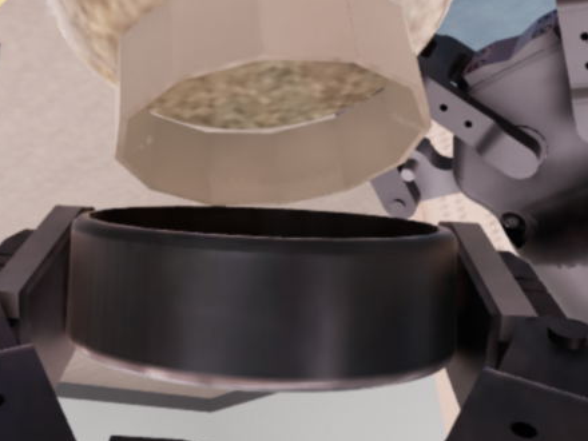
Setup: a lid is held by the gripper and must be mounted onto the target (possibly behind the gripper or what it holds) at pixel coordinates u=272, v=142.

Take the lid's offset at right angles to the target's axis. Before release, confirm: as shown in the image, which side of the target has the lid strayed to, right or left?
Left
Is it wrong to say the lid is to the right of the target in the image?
Yes
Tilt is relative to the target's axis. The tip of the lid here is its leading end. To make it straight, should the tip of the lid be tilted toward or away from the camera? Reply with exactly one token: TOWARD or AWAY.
AWAY
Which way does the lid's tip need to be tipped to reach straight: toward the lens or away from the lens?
Away from the lens, by 26.9°.
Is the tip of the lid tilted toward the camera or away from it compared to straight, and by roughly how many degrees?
Toward the camera, 26.9°
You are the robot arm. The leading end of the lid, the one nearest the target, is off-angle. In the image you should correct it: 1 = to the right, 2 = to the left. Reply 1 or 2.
2
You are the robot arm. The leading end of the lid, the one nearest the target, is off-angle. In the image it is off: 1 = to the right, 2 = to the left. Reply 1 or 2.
1
